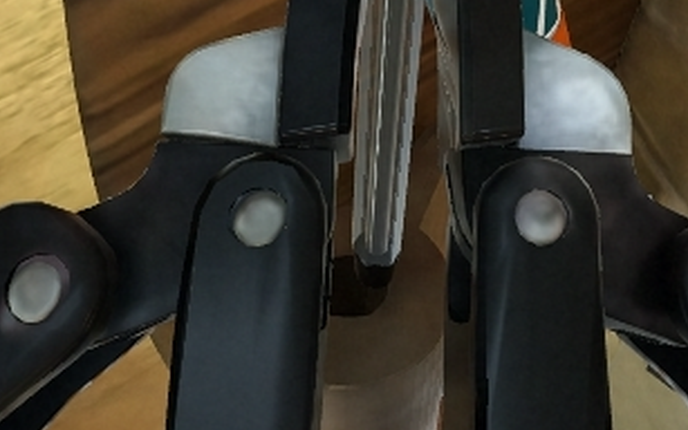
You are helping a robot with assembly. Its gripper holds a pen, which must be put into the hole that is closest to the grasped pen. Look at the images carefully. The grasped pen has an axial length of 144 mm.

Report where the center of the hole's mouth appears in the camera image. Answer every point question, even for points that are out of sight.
x=348, y=285
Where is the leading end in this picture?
x=374, y=275
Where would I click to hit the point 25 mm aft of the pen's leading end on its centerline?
x=380, y=190
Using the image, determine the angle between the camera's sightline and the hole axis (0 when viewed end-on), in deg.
39
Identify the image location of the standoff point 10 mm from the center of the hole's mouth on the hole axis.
x=350, y=247
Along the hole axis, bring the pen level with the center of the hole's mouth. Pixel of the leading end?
x=374, y=280
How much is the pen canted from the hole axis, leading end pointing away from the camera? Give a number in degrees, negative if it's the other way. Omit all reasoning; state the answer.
7
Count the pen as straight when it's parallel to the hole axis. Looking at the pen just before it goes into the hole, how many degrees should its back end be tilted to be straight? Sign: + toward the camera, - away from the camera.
-7°
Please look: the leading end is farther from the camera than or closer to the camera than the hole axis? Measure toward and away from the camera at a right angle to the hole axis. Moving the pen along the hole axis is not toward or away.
Farther
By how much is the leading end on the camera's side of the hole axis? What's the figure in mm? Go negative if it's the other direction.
-1.3
